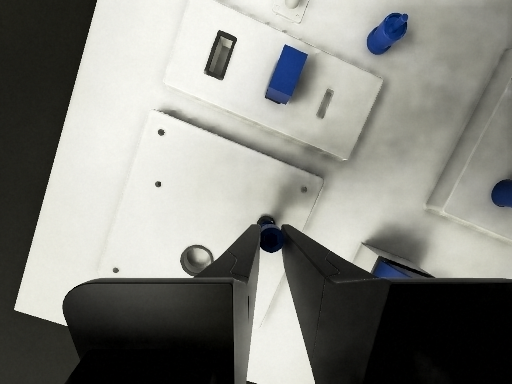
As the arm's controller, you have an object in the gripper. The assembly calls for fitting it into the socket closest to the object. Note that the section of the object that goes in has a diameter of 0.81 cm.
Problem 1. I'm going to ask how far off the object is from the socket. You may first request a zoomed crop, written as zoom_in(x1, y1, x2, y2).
zoom_in(220, 190, 320, 290)
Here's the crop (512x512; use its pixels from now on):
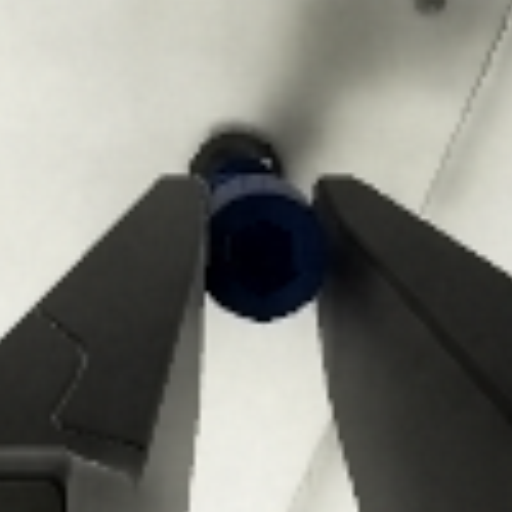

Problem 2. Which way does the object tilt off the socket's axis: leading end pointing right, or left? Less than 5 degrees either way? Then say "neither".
neither

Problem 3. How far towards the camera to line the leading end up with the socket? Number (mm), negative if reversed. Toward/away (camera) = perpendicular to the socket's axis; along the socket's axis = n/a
1.1

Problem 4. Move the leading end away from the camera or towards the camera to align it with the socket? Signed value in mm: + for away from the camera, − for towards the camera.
-1.1

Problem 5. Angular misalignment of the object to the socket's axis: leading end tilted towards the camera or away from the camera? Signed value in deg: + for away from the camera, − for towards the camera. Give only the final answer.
5.0
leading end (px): (243, 189)
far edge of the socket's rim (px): (245, 212)
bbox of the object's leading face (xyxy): [210, 155, 276, 222]
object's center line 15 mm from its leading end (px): (252, 221)
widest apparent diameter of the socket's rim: 72 px
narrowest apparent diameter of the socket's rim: 69 px
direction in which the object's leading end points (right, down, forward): [-0.01, -0.06, 1.00]
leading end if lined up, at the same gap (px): (236, 181)
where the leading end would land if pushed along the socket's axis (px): (242, 186)
